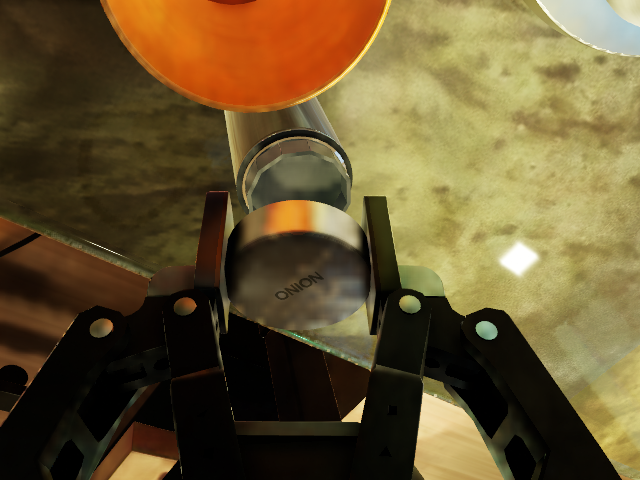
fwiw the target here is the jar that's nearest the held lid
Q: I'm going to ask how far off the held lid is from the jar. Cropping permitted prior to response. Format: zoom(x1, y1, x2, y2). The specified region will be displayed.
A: zoom(160, 100, 400, 340)
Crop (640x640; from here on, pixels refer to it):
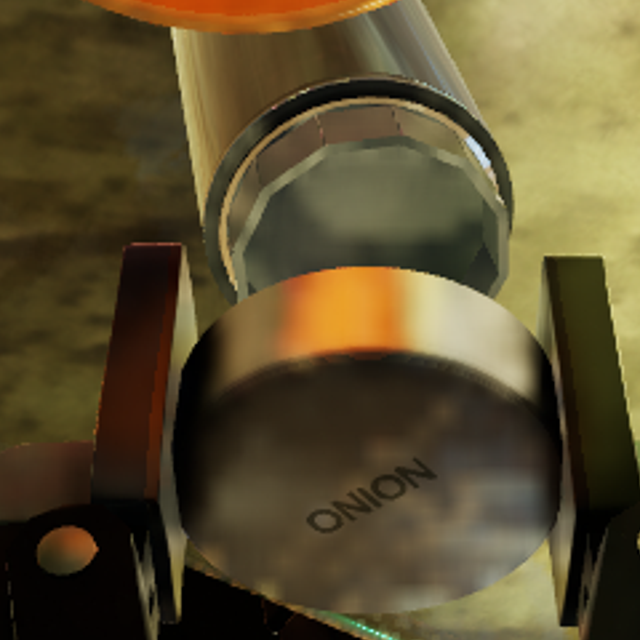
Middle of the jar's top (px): (373, 264)
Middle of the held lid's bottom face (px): (368, 412)
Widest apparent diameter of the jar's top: 282 px
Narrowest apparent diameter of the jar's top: 236 px
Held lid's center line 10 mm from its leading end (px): (368, 477)
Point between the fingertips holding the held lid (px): (368, 301)
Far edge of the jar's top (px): (405, 373)
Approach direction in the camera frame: [-0.20, -0.57, 0.80]
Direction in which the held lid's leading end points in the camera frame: [-0.03, -0.69, 0.72]
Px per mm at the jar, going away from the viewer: 6.4
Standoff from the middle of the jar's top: 32.1 mm
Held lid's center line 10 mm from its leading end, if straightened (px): (384, 467)
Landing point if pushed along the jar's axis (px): (328, 267)
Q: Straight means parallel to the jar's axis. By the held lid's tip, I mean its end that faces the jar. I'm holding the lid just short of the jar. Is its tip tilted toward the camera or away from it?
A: Toward the camera.
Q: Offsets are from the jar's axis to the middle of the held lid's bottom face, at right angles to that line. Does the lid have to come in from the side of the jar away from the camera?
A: No
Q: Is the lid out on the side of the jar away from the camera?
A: No
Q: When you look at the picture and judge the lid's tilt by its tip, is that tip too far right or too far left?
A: The tip is too far right.
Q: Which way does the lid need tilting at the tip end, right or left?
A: Left
